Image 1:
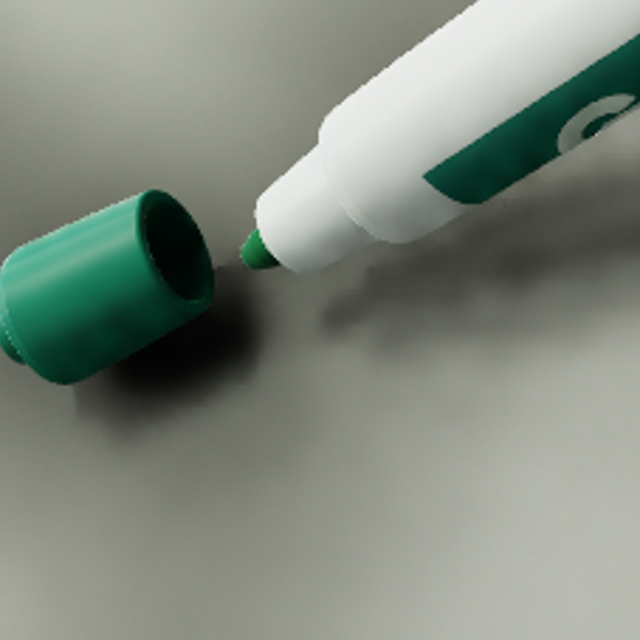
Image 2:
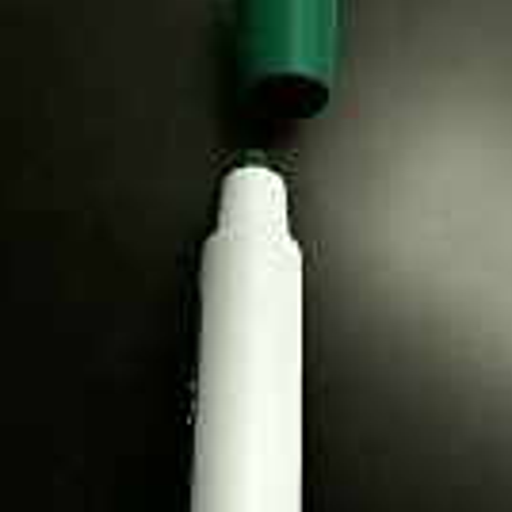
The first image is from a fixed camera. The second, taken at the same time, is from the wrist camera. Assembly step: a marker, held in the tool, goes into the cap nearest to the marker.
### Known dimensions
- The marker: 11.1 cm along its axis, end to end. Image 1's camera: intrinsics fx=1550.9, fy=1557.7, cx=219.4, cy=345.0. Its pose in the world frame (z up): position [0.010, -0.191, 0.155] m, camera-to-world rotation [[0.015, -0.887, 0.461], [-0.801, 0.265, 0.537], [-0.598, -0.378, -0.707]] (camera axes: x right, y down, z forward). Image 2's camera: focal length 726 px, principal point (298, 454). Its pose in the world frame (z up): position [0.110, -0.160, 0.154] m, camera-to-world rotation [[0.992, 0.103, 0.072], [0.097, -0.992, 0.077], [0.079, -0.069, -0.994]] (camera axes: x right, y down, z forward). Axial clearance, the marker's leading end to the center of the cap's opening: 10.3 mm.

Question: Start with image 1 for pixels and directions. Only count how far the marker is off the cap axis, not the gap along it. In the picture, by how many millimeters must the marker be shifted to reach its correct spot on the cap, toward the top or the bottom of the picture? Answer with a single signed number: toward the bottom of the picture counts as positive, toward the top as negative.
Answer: -4.5 mm
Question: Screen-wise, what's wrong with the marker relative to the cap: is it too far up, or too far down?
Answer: It's too far down on the screen.
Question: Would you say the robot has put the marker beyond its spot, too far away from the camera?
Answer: No
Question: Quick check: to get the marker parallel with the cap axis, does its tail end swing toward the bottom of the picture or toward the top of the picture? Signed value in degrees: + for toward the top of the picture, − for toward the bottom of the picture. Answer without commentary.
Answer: -8
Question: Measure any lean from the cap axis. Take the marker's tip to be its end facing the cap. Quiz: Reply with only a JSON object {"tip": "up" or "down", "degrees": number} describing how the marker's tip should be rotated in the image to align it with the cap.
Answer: {"tip": "up", "degrees": 8}
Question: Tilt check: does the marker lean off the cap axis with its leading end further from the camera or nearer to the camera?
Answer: Further
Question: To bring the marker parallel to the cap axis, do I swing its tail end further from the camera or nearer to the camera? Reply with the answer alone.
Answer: Further
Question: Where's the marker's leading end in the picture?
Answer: (249, 258)
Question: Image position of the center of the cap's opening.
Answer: (178, 250)
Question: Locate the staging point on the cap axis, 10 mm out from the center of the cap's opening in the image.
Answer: (242, 221)
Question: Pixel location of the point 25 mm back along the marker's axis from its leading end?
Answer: (398, 159)
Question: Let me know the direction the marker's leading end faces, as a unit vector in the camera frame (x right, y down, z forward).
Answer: [-0.65, 0.40, 0.65]
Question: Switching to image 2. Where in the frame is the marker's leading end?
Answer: (255, 153)
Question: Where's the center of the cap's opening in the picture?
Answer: (285, 99)
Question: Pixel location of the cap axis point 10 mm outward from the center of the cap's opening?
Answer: (284, 152)
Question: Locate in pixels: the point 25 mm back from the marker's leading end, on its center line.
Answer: (251, 273)
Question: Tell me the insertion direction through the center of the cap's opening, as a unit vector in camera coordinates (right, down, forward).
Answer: [0.02, -1.00, 0.06]
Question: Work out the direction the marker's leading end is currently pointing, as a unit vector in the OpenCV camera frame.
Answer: [0.01, -0.96, 0.29]
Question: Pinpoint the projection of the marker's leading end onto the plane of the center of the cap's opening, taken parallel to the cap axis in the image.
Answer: (256, 98)
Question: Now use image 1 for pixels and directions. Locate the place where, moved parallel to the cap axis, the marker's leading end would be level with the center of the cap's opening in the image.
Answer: (181, 288)
